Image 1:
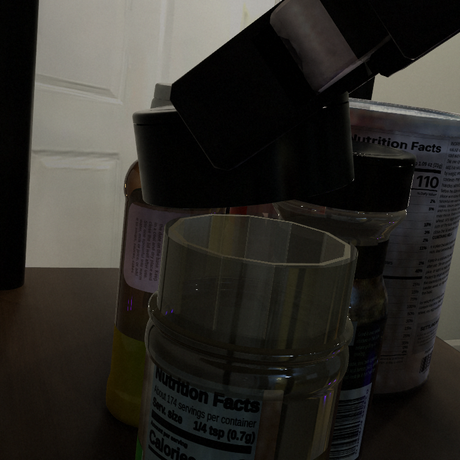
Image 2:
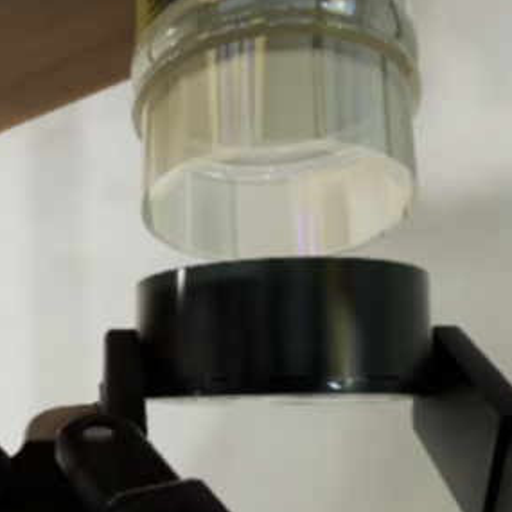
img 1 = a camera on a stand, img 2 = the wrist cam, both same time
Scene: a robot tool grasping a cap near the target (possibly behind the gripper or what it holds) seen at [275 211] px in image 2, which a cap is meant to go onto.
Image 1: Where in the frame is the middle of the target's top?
(261, 237)

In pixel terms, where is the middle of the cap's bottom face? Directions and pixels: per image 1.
(248, 187)

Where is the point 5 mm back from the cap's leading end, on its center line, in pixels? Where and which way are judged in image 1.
(246, 167)

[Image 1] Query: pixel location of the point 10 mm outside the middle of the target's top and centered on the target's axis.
(266, 199)

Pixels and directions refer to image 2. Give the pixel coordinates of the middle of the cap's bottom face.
(277, 284)

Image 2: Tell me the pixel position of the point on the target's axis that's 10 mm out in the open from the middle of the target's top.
(277, 260)

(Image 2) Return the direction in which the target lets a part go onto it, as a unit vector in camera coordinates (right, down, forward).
[0.03, -0.95, 0.30]

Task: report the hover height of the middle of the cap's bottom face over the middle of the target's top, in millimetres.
12.6 mm

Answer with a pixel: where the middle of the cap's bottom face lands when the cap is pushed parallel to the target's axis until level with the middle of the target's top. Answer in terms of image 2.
(274, 223)

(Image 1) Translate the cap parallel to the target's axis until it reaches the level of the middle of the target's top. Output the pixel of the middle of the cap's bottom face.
(241, 234)

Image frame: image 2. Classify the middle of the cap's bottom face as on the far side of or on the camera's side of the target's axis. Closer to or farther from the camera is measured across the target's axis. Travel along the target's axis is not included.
Far side

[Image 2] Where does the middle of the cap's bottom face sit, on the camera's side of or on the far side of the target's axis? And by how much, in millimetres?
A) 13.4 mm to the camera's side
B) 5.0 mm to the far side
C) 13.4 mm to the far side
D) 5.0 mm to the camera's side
B

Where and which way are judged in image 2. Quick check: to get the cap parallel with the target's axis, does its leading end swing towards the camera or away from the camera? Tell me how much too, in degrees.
Away, 12.9°

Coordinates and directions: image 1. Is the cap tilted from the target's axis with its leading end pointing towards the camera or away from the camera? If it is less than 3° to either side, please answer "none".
none
